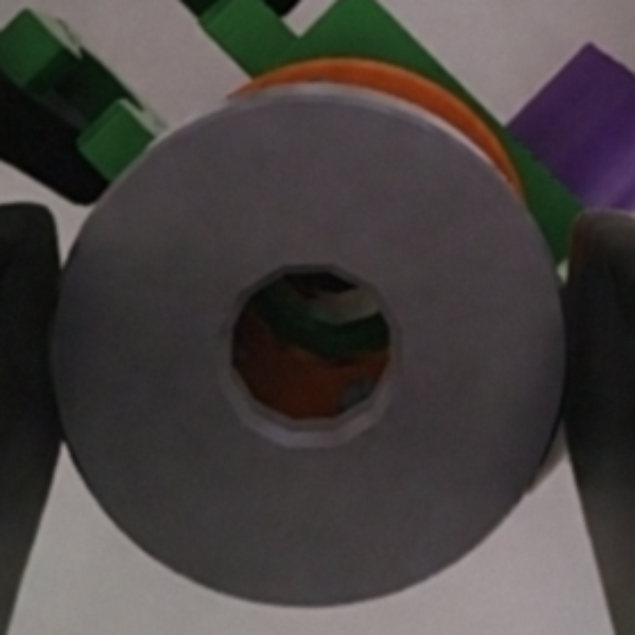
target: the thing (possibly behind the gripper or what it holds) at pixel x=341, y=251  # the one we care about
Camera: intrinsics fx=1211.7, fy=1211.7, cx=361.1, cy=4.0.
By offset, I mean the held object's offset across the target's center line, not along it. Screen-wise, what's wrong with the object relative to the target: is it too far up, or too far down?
It's too far down on the screen.
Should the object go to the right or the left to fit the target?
It should go to the right.
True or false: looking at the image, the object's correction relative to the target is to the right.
True
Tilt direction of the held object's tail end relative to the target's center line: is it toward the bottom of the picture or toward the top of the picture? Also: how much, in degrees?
down, 8 degrees
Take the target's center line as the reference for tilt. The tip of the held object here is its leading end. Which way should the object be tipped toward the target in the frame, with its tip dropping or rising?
dropping
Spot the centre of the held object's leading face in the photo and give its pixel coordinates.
[312, 320]
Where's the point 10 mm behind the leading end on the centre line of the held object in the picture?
[310, 354]
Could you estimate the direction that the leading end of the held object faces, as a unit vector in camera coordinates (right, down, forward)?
[-0.02, -0.05, 1.00]
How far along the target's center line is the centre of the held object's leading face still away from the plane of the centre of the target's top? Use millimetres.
Can't tell exactly when looking along the axis: about 1 to 15 mm. A look from the side would help.
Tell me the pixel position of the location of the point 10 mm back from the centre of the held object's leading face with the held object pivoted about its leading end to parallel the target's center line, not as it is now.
[310, 338]
